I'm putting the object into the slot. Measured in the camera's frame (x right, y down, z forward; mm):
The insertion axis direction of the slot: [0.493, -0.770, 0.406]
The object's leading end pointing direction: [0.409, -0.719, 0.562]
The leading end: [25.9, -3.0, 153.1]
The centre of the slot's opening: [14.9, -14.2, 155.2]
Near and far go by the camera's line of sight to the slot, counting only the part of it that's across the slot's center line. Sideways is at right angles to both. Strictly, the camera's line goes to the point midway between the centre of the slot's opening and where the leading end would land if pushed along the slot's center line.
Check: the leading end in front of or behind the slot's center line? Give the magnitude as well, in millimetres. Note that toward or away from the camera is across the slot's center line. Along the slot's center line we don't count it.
1.0 mm behind
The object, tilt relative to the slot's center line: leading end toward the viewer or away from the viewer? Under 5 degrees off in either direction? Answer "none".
away
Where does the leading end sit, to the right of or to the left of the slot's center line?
right
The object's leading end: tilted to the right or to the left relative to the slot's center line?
left
